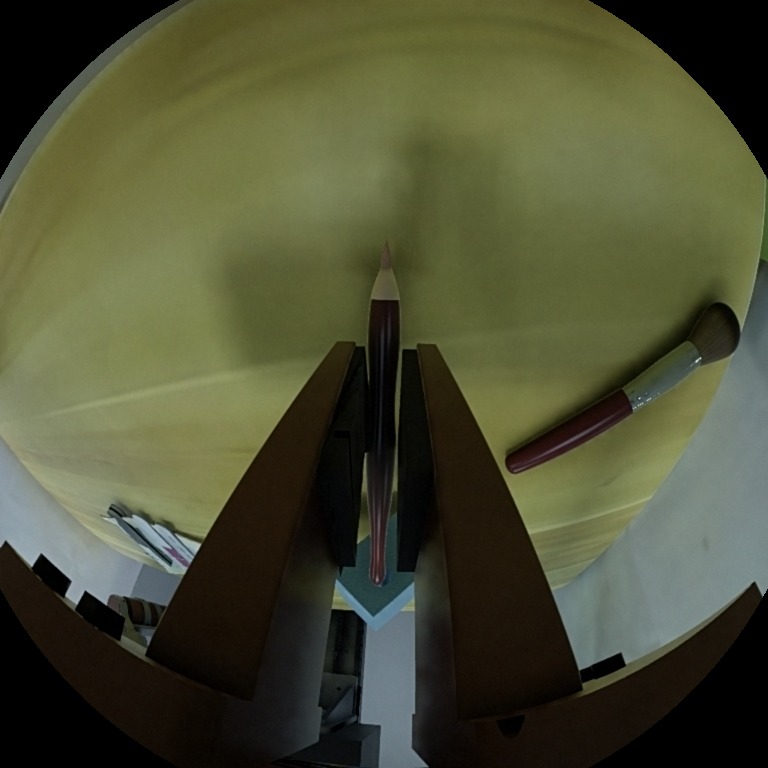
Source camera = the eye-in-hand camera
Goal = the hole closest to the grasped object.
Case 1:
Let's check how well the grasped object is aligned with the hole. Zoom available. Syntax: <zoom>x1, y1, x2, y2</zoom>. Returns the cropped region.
<zoom>320, 540, 450, 670</zoom>
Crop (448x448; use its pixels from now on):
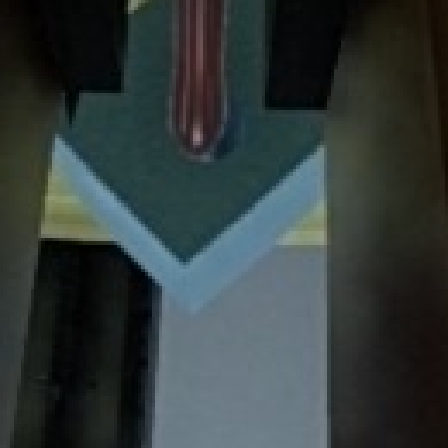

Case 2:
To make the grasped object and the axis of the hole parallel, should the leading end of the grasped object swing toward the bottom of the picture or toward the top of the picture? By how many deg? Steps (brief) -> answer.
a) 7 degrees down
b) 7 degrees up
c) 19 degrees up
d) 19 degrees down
Leading end at [196, 157]
20 mm back along its center line: [199, 46]
If it were straight, that would be at [194, 105]
The difference has a component of 62.6 px toward the top of the picture
At about 9.6 px/mm, that's 62.6 / 9.6 = 6.5 mm
Its back end leans asin(6.5 / 20) = 19° that way, so its leading end points toward the bottom of the picture
Answer: c

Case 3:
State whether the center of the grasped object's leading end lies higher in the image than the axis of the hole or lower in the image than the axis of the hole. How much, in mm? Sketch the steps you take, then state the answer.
Leading end at [196, 157], hole at [206, 125]
Gap along the axis ≈ 17.8 mm
Pushed straight in, it lands at [198, 191]
Its miss has a component of 65.4 px toward the bottom of the picture
Scale that way ≈ 7.26 px/mm
Offset = 65.4 / 7.26 = 9.0 mm
Answer: 9.0 mm lower

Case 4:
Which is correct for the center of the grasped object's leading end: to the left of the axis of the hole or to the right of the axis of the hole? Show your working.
Leading end at [196, 157], hole at [206, 125]
Gap along the axis ≈ 17.8 mm
Pushed straight in, it lands at [198, 191]
Its miss has a component of 7.4 px left
Scale that way ≈ 8.1 px/mm
Offset = 7.4 / 8.1 = 0.9 mm
Answer: Left
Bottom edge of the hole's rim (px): [206, 160]
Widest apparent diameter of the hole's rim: 76 px
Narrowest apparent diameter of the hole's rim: 68 px
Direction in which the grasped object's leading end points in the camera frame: [-0.03, 0.95, 0.31]
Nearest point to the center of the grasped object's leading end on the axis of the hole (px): [205, 83]
